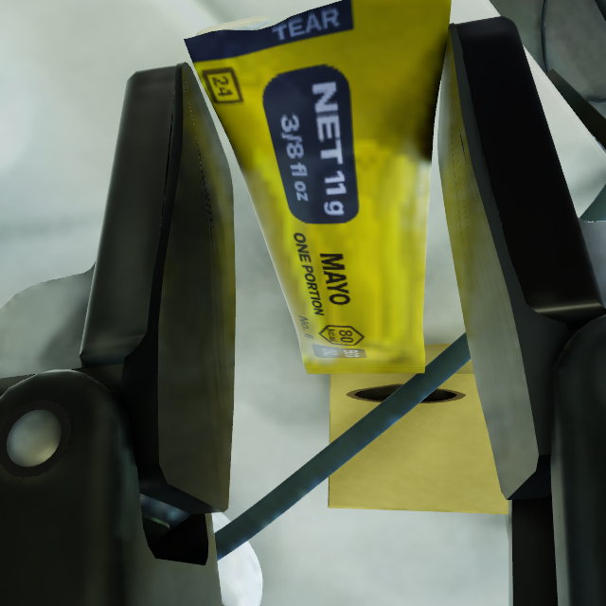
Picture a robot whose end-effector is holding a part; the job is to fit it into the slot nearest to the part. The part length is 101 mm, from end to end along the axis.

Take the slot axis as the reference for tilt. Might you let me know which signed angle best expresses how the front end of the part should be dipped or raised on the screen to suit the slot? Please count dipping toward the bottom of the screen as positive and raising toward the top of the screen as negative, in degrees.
-10.7°
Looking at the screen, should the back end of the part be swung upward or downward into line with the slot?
downward
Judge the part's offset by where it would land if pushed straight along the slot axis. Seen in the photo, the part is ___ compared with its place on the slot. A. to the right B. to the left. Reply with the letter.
B
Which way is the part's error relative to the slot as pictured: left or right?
Left
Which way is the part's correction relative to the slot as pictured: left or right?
Right
